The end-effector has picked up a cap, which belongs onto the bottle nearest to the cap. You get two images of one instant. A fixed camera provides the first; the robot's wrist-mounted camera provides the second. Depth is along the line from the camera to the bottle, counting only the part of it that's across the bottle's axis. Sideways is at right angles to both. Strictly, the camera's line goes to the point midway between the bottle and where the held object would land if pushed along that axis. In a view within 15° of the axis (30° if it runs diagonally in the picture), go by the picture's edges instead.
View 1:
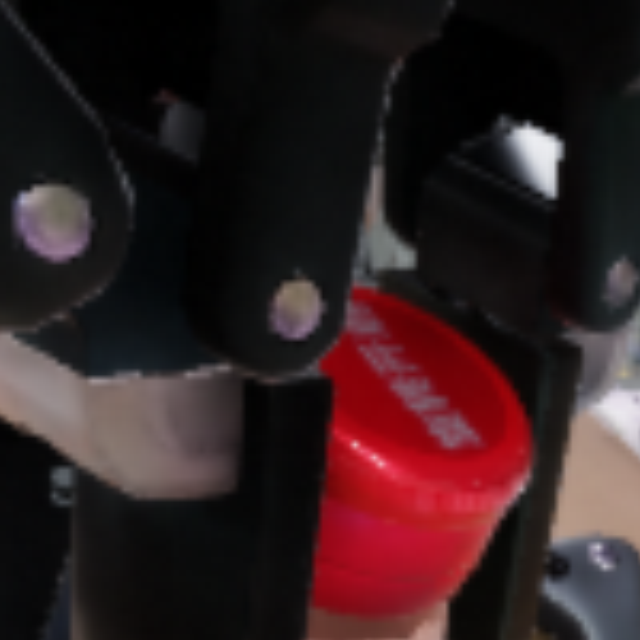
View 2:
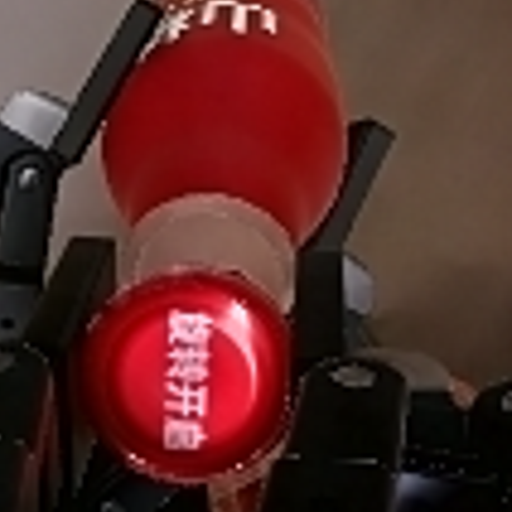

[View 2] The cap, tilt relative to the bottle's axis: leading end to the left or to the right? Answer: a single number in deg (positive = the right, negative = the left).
3
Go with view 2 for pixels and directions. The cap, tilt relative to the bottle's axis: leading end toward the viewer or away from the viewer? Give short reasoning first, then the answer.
If it were straight, the cap would be seen about 33° from end-on
It's seen about 8° from end-on
Its rear end leans 33 - 8 = 25° toward the viewer, so its leading end points away from the viewer
Answer: Away
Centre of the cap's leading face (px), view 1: (332, 513)
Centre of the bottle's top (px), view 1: (328, 592)
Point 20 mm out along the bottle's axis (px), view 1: (333, 409)
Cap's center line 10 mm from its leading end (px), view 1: (368, 445)
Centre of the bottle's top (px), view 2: (202, 331)
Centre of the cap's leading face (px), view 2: (197, 363)
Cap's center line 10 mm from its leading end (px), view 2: (192, 372)
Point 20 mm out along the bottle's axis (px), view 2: (192, 407)
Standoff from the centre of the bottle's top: 9.1 mm
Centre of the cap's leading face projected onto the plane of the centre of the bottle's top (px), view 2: (202, 330)
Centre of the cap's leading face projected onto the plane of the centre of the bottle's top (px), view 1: (330, 592)
